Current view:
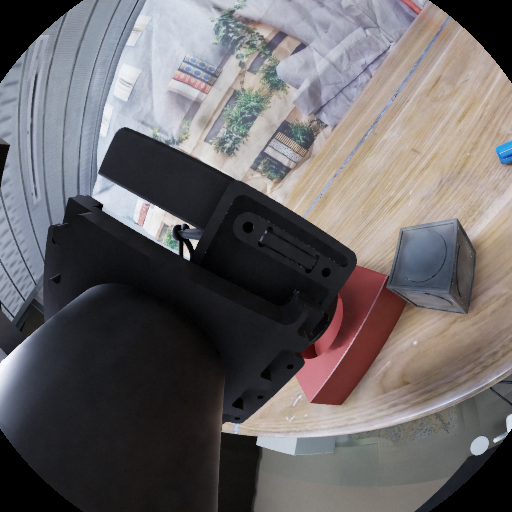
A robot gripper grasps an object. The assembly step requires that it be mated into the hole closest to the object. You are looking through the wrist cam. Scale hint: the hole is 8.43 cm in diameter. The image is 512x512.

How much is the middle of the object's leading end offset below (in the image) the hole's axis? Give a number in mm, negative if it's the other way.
-10.6

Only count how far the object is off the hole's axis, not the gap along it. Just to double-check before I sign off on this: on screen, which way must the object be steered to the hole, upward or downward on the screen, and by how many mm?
Downward, 10.6 mm

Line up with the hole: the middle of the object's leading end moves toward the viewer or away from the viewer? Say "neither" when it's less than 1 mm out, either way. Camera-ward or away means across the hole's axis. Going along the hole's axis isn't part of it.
away

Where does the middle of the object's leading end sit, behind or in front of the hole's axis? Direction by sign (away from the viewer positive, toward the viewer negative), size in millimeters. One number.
-22.8

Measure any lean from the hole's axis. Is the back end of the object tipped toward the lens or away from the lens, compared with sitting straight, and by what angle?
Toward the lens, 4°

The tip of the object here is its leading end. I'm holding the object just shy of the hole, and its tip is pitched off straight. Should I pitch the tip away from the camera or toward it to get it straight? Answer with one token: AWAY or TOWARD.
TOWARD
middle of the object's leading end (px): (308, 308)
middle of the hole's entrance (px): (315, 322)
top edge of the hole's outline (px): (329, 286)
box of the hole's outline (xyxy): [293, 287, 342, 359]
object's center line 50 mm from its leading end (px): (265, 289)
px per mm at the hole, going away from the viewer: 0.5
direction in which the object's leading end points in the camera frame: [0.85, 0.43, 0.30]
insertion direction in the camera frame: [0.88, 0.42, 0.23]
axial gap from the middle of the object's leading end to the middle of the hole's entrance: 29.7 mm
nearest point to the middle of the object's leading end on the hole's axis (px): (294, 314)
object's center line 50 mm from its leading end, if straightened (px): (263, 289)
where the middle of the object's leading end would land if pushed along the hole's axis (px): (330, 317)
